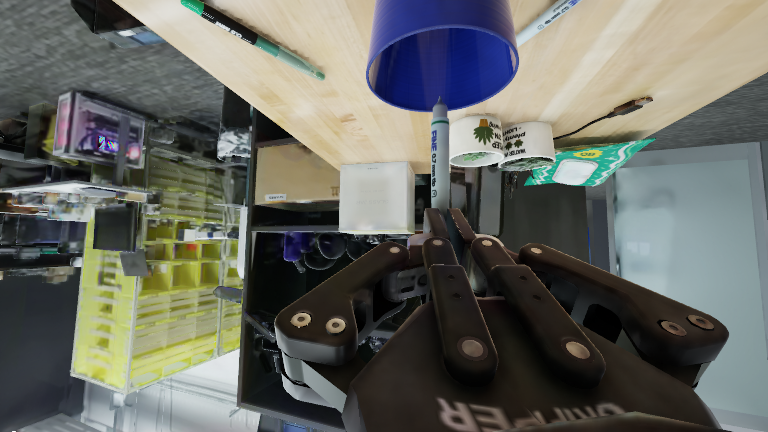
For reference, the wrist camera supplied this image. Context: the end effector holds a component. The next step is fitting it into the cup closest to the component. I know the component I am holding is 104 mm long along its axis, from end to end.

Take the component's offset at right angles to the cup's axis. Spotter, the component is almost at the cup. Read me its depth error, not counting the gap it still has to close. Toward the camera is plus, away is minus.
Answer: -12 mm
